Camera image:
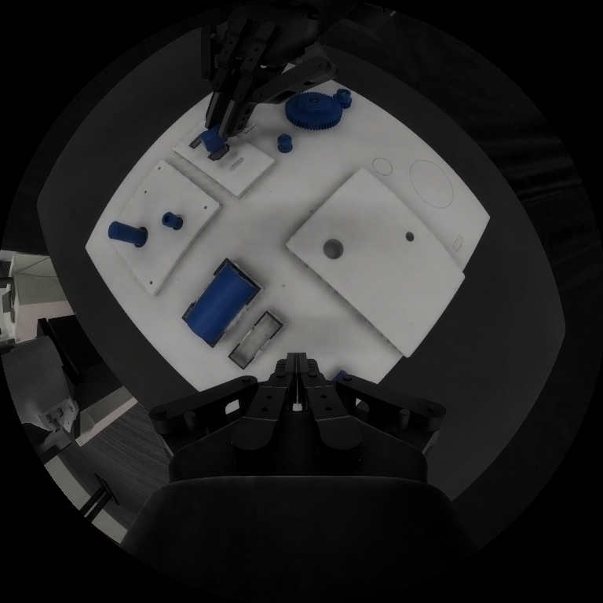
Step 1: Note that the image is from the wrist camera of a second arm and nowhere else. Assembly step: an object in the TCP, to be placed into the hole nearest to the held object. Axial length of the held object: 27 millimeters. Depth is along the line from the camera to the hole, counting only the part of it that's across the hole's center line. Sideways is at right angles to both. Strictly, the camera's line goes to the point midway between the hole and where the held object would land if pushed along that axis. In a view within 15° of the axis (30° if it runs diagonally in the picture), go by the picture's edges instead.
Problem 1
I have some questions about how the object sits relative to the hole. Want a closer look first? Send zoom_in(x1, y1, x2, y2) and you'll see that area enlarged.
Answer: zoom_in(170, 90, 270, 190)
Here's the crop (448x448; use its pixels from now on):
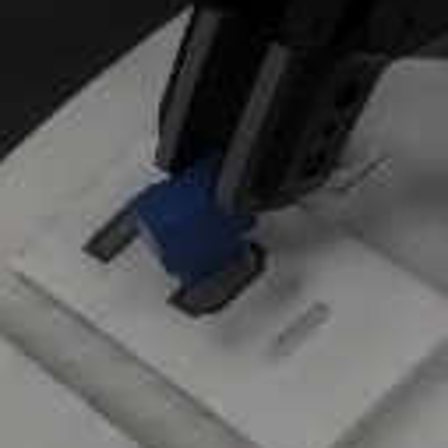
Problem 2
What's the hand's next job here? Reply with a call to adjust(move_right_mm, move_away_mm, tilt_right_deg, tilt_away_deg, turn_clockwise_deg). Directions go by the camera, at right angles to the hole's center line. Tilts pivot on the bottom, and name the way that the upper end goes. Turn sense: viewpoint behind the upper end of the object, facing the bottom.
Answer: adjust(-0.2, -0.4, -5, 4, 0)
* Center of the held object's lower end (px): (212, 260)
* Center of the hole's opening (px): (221, 278)
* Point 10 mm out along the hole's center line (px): (207, 254)
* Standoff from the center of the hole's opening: 6.6 mm
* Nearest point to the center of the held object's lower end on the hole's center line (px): (212, 262)
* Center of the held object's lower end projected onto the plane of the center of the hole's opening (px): (221, 276)
